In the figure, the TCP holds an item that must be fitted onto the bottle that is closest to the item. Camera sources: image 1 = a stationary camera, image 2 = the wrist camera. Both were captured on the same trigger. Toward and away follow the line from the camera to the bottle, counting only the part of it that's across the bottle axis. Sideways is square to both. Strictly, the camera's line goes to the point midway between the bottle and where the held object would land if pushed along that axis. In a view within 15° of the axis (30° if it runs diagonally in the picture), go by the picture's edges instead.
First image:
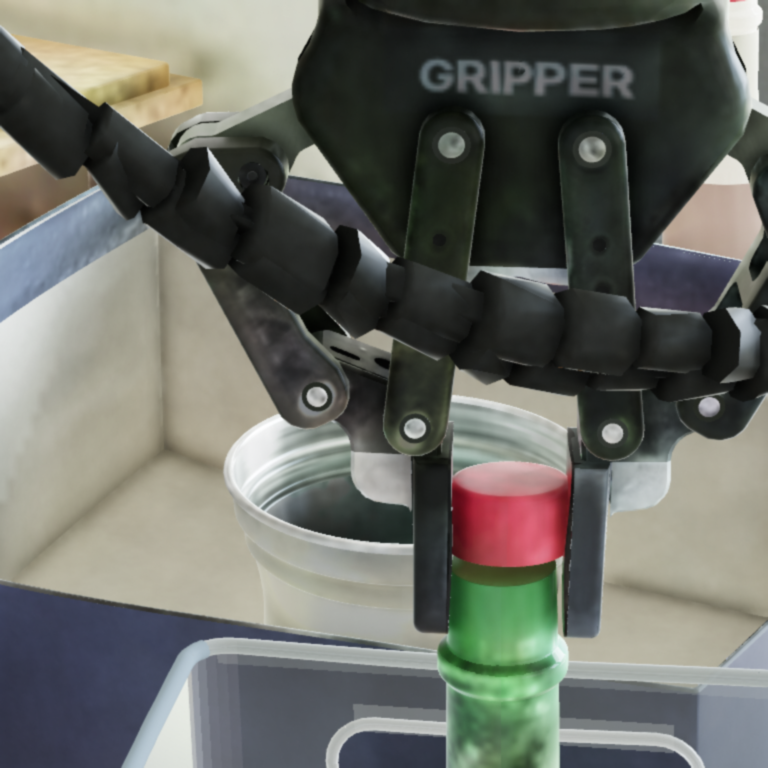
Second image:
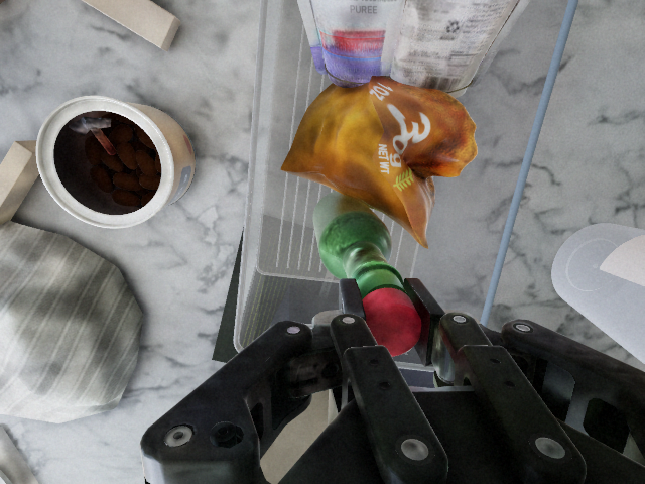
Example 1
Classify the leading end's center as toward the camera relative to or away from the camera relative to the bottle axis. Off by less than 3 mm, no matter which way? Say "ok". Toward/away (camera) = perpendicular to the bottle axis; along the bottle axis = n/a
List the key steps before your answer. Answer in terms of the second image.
The second image: leading end at (384, 313), bottle at (386, 307)
The first image: leading end at (508, 546), bottle at (502, 563)
Let g be the gap along the axis, d the offset away from the second image's camera, and s the offset to the right in the second image
s ≈ -1.6 mm
In the second image it looks 2.0 mm out along the axis: 0.49 g + 0.87 d + 0.01 s = 2.0
In the first image it looks 3.4 mm out along the axis: 0.91 g + 0.37 d - 0.19 s = 3.4
Solving: g = 3.2 mm, d = 0.5 mm
=> ok
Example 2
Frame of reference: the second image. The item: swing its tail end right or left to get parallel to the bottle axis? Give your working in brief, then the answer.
Leading end at (384, 313)
10 mm back along its center line: (390, 326)
If it were straight, that would be at (390, 325)
The difference has a component of 1.1 px left
At about 2.56 px/mm, that's 1.1 / 2.56 = 0.4 mm
Its tail end leans asin(0.4 / 10) = 2° that way, so its leading end points right
=> Right
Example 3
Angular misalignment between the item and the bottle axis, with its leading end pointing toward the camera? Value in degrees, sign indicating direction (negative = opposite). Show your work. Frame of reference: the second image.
If it were straight, the item would be seen about 30° from end-on
It's seen about 34° from end-on
Its tail end leans 34 - 30 = 4° away from the camera, so its leading end points toward the camera
=> 4
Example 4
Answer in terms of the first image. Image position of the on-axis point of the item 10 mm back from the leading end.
(508, 497)
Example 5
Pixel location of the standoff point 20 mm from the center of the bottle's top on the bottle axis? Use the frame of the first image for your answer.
(502, 469)
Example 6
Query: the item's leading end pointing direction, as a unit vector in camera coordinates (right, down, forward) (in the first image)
[0.01, 0.96, 0.29]
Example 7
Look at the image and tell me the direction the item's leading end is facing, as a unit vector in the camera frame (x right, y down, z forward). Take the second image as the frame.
[-0.06, -0.35, 0.93]
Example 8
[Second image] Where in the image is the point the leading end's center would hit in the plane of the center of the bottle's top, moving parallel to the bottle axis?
(383, 309)
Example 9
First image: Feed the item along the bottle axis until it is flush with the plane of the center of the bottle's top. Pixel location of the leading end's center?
(508, 561)
